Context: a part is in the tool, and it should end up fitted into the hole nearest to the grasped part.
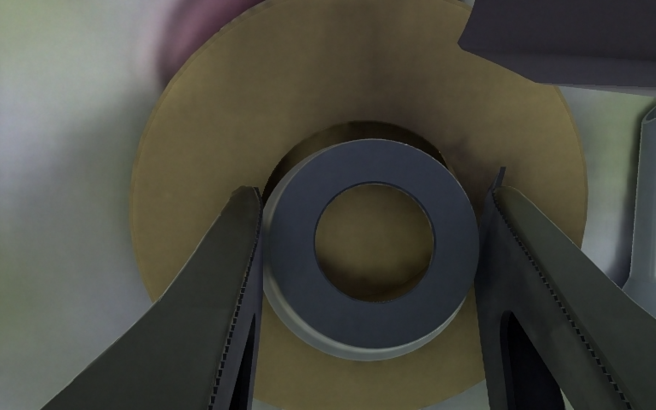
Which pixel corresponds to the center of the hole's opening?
(362, 222)
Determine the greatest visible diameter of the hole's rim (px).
207 px
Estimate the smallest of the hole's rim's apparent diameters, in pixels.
194 px
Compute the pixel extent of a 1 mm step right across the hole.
5.6
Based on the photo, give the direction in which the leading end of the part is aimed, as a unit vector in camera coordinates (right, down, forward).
[-0.03, 0.13, 0.99]
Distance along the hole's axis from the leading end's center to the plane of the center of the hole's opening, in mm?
11.7 mm
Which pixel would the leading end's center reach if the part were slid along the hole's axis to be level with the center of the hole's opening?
(359, 225)
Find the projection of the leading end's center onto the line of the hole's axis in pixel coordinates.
(369, 245)
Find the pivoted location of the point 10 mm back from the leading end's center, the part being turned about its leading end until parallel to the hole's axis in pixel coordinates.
(372, 272)
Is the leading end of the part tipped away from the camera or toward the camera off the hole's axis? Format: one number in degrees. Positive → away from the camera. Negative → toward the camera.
+24
